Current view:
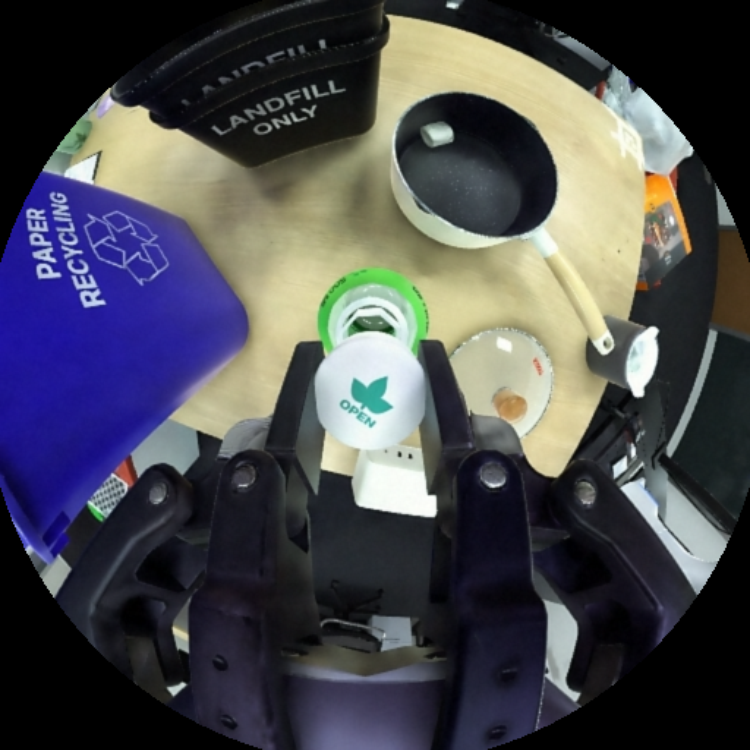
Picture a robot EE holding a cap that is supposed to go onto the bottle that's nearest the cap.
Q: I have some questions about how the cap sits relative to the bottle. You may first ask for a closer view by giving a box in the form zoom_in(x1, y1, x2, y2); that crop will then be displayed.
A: zoom_in(270, 270, 470, 470)
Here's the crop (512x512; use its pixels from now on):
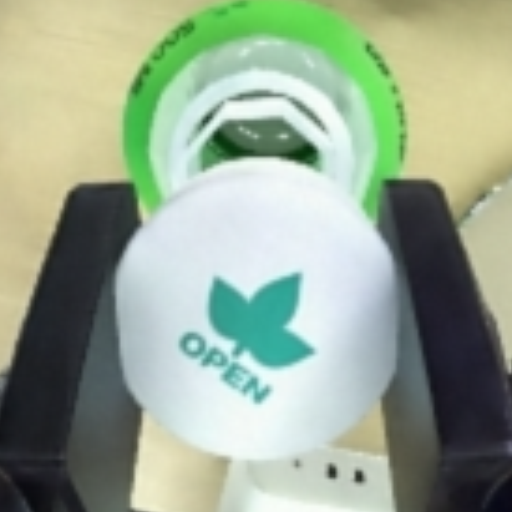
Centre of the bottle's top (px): (257, 186)
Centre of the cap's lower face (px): (260, 277)
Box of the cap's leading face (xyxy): [144, 157, 378, 387]
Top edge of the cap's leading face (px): (260, 157)
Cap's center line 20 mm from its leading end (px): (255, 324)
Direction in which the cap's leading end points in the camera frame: [0.01, -0.21, 0.98]
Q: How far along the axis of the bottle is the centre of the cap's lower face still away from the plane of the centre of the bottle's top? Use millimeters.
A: Hard to tell when looking along the axis: probably 12 to 23 mm. A look from the side would help.
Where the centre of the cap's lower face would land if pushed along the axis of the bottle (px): (263, 236)
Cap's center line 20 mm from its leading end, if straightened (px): (255, 345)
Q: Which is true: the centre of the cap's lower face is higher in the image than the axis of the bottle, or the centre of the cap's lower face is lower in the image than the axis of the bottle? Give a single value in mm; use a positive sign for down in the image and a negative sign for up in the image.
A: 7.7
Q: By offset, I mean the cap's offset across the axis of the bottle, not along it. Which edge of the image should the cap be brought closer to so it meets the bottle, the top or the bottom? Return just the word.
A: top
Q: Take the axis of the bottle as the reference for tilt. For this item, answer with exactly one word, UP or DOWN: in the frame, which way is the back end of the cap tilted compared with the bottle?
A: UP
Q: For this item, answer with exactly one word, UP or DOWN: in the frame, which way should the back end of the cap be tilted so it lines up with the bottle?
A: DOWN
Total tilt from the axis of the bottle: 6 degrees
